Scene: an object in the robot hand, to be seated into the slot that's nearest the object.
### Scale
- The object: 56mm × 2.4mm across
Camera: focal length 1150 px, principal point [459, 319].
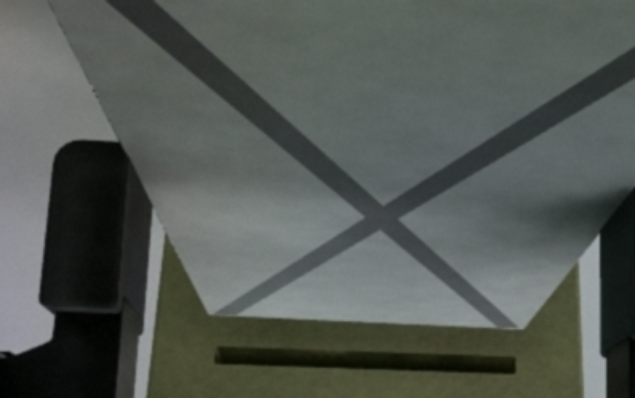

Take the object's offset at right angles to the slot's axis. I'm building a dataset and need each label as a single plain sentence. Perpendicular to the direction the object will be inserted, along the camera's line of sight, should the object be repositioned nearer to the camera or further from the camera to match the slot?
It should be repositioned nearer to the camera.
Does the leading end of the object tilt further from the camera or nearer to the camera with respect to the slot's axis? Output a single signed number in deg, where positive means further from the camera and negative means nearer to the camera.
11
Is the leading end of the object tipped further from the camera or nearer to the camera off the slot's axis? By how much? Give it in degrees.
further, 11°
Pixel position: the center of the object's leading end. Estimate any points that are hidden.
[368, 315]
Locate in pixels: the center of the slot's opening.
[366, 360]
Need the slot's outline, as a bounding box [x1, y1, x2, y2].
[213, 346, 515, 374]
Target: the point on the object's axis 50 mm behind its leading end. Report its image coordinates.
[378, 237]
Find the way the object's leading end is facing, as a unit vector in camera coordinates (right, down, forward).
[-0.10, 0.21, 0.97]
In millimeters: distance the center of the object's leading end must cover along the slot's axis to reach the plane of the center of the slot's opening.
17.2 mm
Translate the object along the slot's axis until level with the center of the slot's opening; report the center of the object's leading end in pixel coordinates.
[367, 350]
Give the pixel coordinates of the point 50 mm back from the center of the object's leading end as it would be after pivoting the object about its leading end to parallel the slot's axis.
[372, 175]
